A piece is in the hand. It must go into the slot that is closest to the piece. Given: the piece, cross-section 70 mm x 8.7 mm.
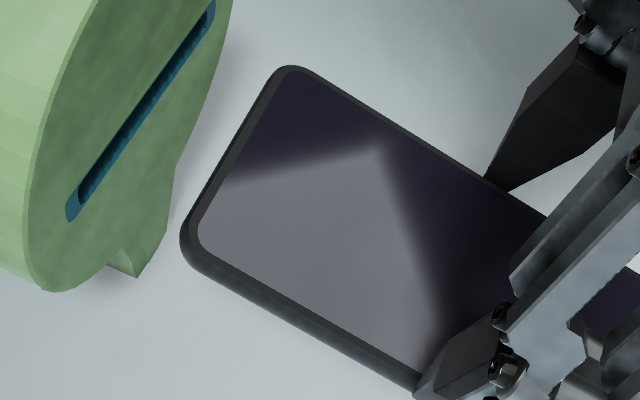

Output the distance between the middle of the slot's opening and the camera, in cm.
21.8 cm
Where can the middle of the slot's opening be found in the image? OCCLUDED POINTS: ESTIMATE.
(148, 101)
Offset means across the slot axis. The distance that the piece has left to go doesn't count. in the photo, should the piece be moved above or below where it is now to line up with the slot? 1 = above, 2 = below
1
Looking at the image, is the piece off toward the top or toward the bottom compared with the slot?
It's off toward the bottom of the image.
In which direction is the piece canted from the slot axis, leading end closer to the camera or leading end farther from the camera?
Closer
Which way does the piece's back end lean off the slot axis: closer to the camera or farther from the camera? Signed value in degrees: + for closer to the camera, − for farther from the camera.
-12
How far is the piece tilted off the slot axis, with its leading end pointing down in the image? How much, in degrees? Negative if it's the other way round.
-8
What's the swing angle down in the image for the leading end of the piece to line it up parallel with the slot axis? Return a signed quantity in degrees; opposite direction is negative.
8
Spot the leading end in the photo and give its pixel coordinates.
(228, 145)
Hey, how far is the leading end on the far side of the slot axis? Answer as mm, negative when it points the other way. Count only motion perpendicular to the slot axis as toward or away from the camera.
-1.6
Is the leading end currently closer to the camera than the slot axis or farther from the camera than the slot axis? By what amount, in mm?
1.6 mm closer
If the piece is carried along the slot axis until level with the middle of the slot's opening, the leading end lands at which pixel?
(143, 108)
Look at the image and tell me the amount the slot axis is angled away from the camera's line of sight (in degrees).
72
